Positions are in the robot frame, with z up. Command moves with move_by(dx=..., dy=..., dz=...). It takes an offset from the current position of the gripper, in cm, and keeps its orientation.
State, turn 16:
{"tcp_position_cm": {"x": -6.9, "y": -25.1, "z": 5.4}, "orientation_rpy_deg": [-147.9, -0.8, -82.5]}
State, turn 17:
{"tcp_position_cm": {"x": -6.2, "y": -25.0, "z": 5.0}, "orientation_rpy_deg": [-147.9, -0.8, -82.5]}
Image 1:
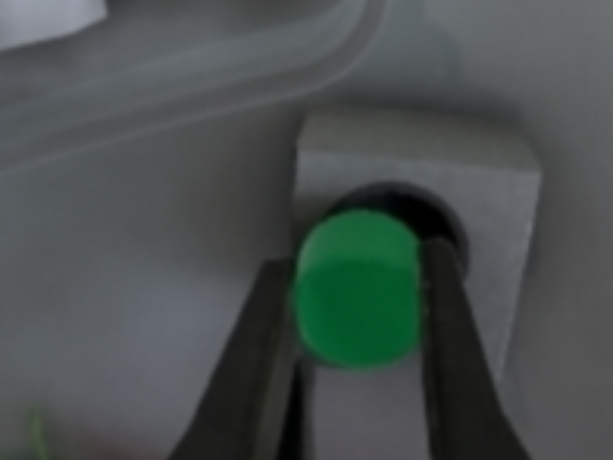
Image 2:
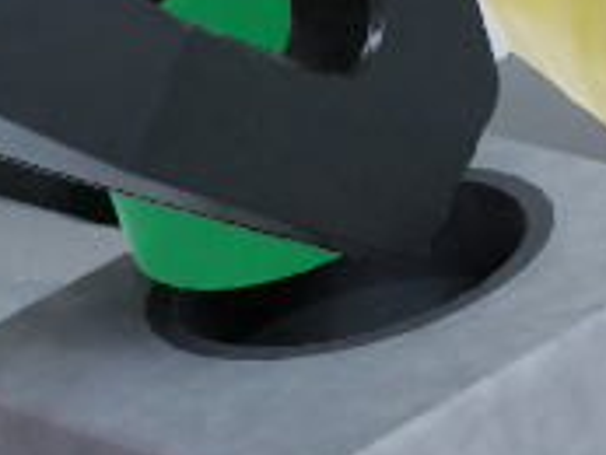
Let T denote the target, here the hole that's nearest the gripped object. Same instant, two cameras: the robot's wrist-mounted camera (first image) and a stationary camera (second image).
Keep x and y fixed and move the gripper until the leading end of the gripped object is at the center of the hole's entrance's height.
move_by(dx=0.0, dy=0.0, dz=-0.4)
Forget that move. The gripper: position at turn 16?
{"x": -6.9, "y": -25.1, "z": 5.4}
